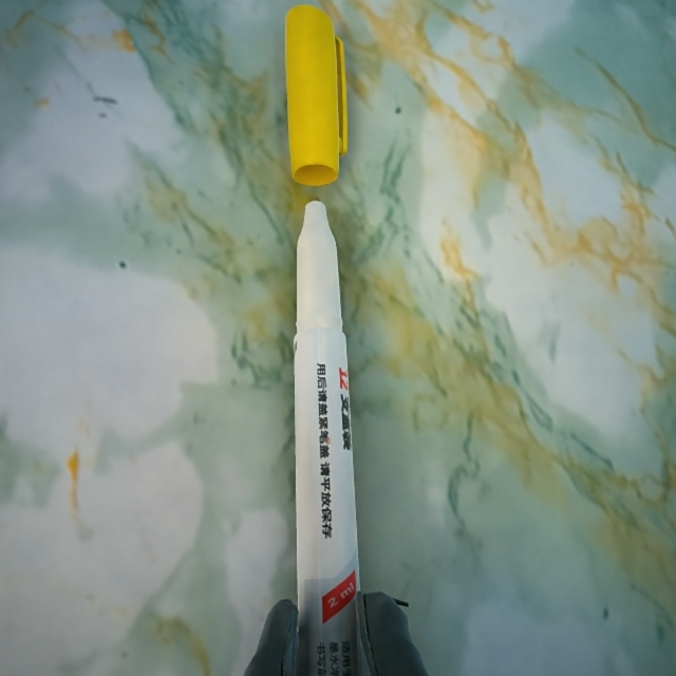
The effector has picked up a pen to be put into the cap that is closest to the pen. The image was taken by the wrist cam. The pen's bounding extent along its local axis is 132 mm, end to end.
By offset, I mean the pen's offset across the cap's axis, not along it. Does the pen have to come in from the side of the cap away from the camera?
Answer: No
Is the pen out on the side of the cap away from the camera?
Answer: No
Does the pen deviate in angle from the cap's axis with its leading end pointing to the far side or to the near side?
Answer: Far side
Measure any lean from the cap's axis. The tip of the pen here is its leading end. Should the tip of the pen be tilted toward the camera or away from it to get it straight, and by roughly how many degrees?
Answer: Toward the camera, 8°
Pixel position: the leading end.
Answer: x=314, y=196
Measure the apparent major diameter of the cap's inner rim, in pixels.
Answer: 41
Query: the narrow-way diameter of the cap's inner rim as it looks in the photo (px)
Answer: 21
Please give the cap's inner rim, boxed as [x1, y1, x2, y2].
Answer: [294, 164, 335, 185]
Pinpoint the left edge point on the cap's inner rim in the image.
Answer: x=294, y=176
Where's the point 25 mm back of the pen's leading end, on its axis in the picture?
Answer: x=318, y=301
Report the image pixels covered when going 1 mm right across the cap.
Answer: 4.4
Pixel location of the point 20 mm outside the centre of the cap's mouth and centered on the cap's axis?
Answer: x=318, y=257
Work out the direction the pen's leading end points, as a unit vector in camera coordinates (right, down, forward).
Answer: [-0.04, -0.92, 0.38]
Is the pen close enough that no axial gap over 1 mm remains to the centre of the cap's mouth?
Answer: No
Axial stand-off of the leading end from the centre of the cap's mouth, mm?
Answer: 9 mm
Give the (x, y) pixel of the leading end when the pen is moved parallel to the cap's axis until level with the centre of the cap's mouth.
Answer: x=313, y=161
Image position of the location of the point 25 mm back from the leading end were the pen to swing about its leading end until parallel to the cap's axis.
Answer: x=319, y=308
